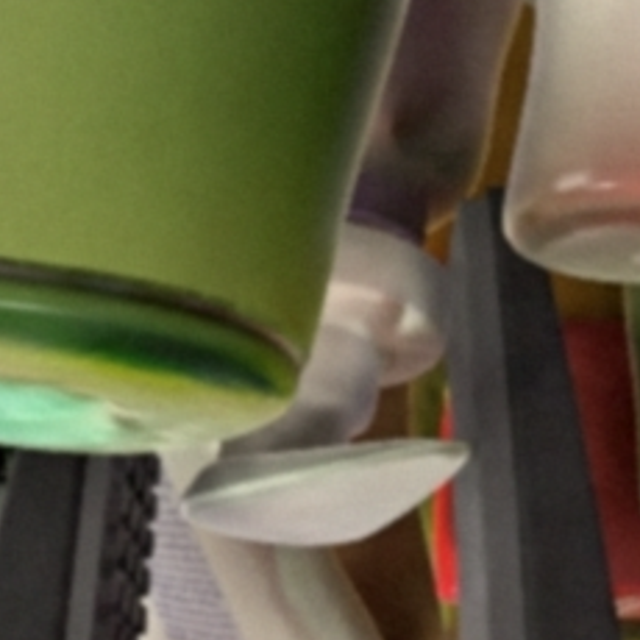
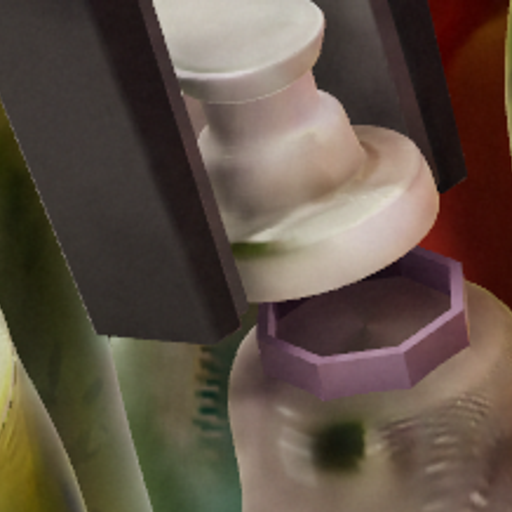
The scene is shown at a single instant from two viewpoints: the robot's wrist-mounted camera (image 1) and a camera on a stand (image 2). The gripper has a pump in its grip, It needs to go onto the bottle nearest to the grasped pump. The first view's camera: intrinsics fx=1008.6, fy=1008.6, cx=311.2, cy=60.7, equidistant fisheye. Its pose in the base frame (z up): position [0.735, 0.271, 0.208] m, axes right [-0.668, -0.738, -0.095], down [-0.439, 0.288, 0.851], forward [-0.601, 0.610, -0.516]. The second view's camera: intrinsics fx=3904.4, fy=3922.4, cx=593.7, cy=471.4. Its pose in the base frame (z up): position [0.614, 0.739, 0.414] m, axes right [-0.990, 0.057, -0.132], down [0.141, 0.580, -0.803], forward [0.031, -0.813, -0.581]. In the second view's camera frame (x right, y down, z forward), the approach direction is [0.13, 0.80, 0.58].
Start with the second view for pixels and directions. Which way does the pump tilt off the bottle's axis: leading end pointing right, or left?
Right
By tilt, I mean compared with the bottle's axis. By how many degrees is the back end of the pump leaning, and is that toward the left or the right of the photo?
5.6°, toward the left.
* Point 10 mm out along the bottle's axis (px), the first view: (309, 325)
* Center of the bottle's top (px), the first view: (317, 246)
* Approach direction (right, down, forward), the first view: [0.10, -0.85, 0.52]
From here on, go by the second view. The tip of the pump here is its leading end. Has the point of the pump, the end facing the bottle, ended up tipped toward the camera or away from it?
Toward the camera
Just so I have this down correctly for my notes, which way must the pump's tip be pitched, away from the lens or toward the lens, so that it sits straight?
Away
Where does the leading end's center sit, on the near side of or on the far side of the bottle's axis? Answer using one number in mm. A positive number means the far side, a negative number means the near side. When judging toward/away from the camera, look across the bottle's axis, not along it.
4.7
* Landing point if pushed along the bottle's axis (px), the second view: (323, 286)
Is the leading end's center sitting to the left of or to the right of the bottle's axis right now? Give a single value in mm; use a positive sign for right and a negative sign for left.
-3.7
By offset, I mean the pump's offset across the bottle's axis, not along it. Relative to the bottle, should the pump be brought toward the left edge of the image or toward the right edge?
It should be brought toward the right edge.
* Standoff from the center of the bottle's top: 6.6 mm
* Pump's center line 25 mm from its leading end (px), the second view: (253, 50)
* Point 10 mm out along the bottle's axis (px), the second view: (344, 229)
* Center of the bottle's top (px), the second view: (358, 300)
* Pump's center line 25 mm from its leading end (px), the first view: (293, 497)
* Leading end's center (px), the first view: (315, 282)
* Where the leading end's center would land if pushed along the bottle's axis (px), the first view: (320, 227)
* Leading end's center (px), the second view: (314, 239)
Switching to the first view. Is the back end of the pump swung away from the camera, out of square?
No
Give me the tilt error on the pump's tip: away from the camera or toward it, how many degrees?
Away from the camera, 8.5°
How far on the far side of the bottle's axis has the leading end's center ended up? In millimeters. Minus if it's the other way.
-6.0
